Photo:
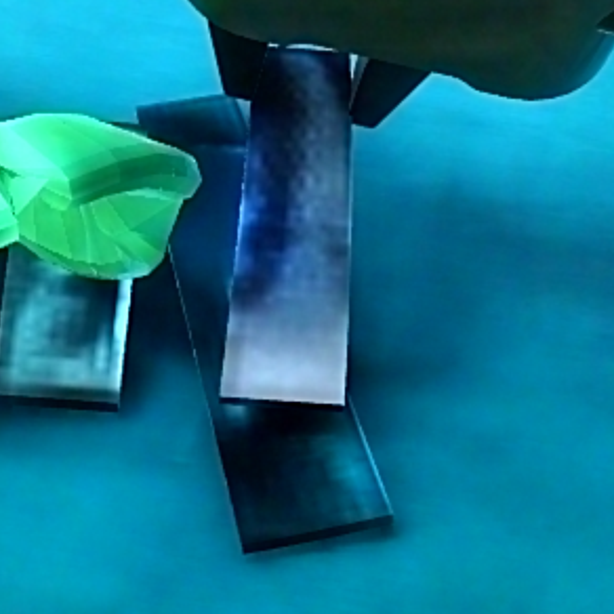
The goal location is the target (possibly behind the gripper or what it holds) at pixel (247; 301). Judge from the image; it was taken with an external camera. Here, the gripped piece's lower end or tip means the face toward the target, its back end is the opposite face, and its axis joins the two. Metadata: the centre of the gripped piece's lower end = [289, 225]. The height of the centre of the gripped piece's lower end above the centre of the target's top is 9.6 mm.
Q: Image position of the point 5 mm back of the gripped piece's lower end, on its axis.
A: [292, 201]
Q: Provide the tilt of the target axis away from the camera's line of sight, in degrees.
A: 50
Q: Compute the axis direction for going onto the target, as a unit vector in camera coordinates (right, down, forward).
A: [-0.03, 0.76, 0.64]
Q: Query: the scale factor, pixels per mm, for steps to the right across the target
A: 7.5
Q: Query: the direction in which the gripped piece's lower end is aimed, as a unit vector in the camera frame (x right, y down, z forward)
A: [-0.12, 0.60, 0.79]
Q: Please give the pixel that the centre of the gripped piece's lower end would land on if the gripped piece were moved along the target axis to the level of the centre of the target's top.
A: [289, 280]
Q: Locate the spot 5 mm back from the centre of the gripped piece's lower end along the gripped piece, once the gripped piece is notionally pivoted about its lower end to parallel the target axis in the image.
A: [289, 195]
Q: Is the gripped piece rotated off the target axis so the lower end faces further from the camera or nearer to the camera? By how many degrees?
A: 13° further
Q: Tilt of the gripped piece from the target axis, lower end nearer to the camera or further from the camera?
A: Further
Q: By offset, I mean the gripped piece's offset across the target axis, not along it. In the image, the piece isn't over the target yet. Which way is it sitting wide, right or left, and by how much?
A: Right, 5.8 mm
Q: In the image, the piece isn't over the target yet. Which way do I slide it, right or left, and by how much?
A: Left, 5.8 mm
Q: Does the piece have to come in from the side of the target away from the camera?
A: Yes
